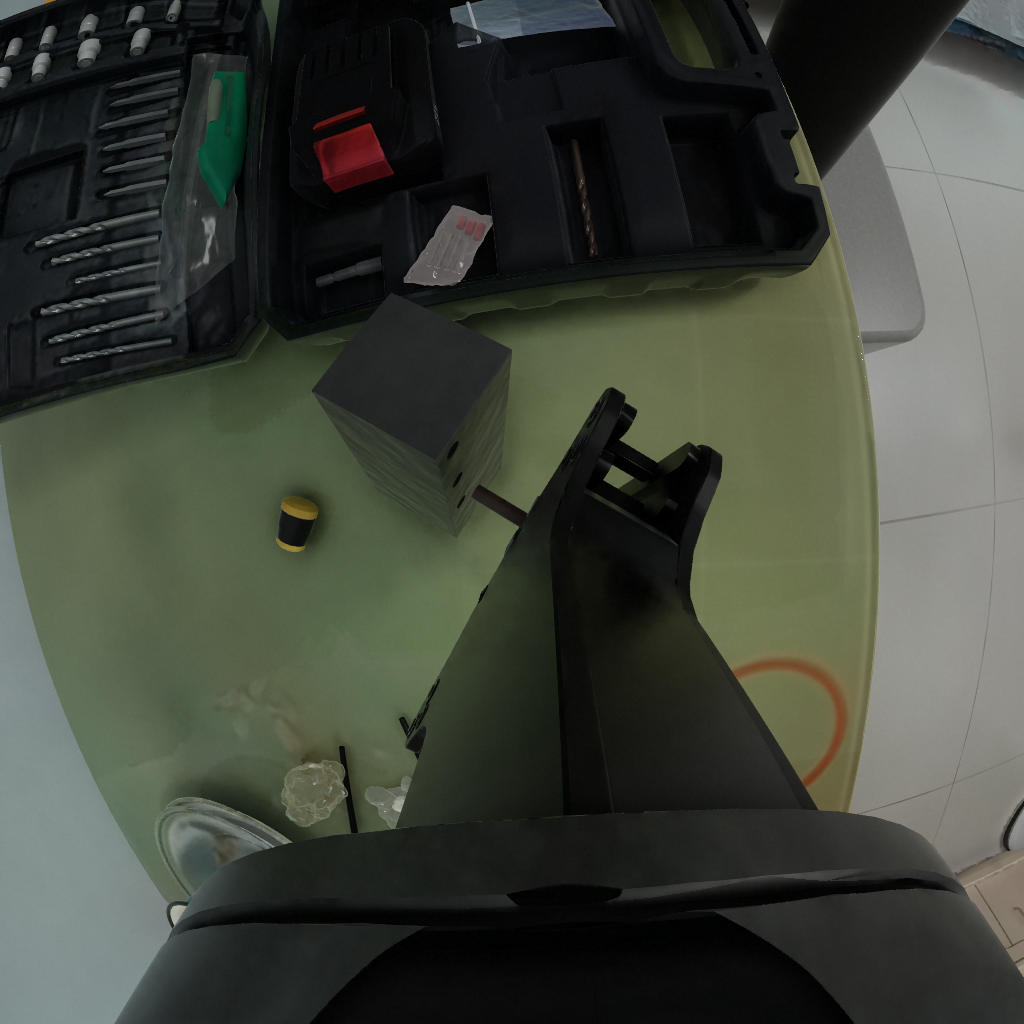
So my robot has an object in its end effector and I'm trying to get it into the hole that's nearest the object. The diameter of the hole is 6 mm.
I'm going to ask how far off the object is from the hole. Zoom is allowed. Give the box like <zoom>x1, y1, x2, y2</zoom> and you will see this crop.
<zoom>440, 430, 540, 530</zoom>
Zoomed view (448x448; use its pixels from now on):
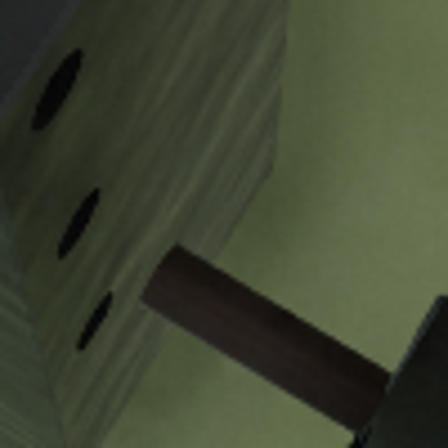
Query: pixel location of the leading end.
[158, 273]
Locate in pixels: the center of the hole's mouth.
[79, 223]
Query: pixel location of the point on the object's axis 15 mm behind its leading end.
[333, 379]
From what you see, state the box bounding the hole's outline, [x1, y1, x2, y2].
[57, 187, 100, 259]
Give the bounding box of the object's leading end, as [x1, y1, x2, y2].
[139, 242, 176, 303]
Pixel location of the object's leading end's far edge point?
[162, 275]
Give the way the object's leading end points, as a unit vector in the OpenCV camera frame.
[-0.85, -0.52, 0.06]
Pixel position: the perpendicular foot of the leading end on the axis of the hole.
[160, 269]
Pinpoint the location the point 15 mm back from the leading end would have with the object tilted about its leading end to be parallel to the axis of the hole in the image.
[336, 374]
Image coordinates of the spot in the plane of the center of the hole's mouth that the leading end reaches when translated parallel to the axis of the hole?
[76, 227]
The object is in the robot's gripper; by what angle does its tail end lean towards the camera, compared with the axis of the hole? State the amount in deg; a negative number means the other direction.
-2
